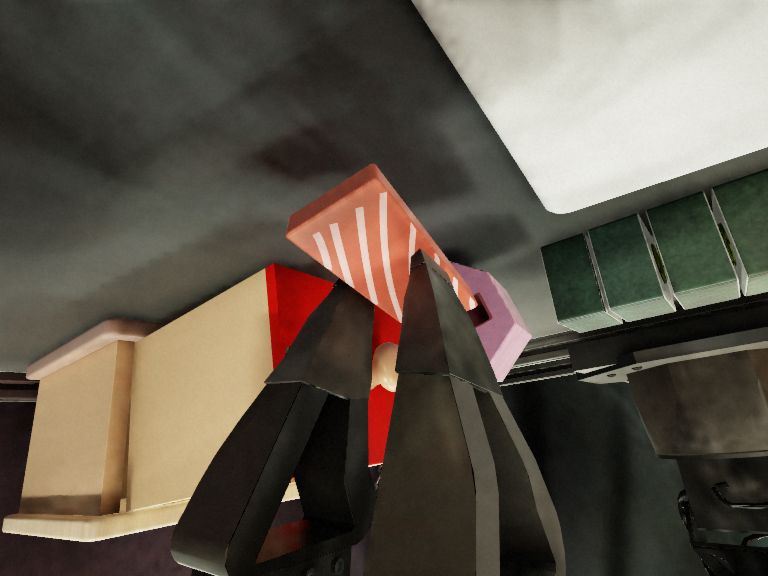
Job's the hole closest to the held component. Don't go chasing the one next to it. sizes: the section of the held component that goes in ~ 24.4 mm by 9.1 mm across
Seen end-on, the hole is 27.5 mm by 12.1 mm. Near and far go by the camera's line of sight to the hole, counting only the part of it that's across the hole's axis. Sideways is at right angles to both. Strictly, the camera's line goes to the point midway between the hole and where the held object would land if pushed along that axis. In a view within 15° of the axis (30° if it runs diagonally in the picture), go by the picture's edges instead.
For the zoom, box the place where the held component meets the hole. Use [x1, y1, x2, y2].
[260, 60, 580, 380]
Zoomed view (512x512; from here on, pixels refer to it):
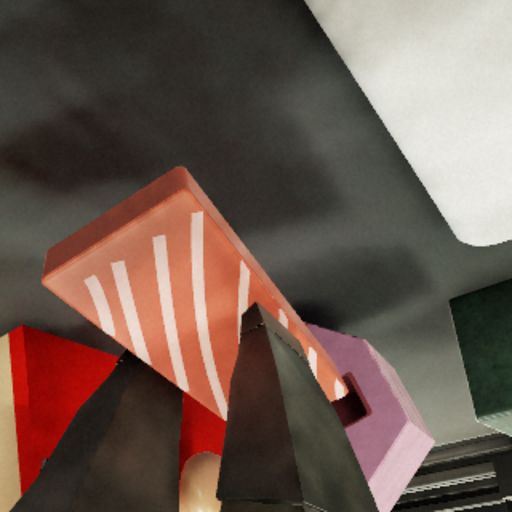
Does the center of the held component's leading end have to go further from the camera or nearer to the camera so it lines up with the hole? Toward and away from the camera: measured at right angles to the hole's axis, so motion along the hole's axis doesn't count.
further
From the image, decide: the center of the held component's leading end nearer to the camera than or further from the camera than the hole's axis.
nearer
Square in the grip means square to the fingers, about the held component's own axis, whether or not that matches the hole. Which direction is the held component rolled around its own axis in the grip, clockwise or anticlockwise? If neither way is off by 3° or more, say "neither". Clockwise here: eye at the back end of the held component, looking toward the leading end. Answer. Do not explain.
anticlockwise
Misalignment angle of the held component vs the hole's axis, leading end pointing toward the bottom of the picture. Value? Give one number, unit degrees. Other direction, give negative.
+7
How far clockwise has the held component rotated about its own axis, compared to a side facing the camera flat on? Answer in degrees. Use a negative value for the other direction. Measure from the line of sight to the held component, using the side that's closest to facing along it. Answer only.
+19
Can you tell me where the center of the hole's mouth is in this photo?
(312, 419)
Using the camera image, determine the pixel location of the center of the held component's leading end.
(294, 403)
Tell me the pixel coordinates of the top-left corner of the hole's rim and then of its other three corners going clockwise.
(260, 423), (347, 374), (368, 414), (277, 463)
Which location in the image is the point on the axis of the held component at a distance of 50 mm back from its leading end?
(199, 309)
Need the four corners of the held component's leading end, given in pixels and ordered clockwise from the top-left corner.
(242, 411), (334, 362), (350, 393), (254, 443)
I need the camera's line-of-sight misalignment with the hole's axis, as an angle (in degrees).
22°
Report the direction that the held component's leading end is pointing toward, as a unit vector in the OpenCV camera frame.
[0.44, 0.36, 0.82]
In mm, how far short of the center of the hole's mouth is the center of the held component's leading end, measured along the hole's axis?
27.6 mm
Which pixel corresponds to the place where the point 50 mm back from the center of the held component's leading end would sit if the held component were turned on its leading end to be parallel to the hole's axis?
(186, 343)
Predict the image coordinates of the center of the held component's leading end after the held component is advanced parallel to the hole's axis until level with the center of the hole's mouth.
(332, 424)
